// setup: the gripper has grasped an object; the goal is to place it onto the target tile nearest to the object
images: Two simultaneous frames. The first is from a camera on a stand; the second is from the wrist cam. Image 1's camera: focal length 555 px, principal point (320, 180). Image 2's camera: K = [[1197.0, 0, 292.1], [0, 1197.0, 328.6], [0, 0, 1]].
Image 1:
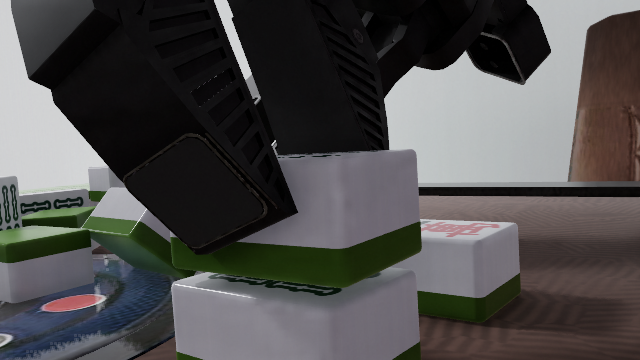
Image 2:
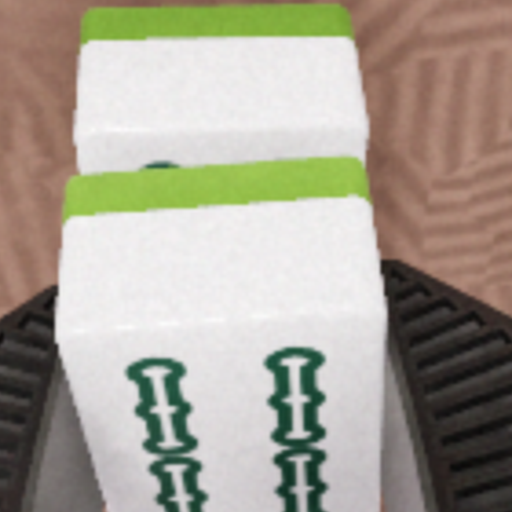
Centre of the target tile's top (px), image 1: (291, 275)
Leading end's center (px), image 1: (297, 261)
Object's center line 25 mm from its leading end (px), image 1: (290, 156)
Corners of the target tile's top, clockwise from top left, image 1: (166, 281), (268, 252), (420, 268), (327, 309)
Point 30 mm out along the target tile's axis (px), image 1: (282, 150)
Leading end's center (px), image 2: (230, 295)
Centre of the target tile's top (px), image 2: (225, 267)
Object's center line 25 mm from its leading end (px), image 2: (236, 451)
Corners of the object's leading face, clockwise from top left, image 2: (62, 169), (365, 147), (361, 394), (123, 412)
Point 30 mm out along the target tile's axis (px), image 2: (233, 453)
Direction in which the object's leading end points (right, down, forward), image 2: [-0.07, -0.77, 0.63]
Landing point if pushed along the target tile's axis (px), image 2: (229, 276)
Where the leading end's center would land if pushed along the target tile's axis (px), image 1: (298, 275)

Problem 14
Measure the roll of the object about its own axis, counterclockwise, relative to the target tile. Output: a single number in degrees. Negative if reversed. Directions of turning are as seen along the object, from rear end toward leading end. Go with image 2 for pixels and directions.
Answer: 4

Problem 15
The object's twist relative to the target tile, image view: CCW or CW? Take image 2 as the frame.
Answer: CCW

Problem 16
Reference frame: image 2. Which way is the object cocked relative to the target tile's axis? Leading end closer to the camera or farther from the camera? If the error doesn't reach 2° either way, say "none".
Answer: none

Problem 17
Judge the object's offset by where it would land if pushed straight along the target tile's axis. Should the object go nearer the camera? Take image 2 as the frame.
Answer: Yes

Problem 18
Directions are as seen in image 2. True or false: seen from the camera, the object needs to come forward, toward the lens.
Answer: True

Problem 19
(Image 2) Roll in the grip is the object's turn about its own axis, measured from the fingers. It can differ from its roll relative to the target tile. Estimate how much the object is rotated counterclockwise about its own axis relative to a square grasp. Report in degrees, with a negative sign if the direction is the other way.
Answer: 0

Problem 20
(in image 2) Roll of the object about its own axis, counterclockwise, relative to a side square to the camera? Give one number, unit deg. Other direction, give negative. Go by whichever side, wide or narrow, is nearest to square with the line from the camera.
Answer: 3

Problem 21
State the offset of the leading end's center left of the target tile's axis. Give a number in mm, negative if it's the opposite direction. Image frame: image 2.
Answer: -0.5

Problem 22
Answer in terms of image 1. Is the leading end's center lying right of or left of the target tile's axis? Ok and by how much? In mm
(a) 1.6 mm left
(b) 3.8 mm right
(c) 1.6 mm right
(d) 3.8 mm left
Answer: c

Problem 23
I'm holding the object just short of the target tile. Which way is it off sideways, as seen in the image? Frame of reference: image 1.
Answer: Right.
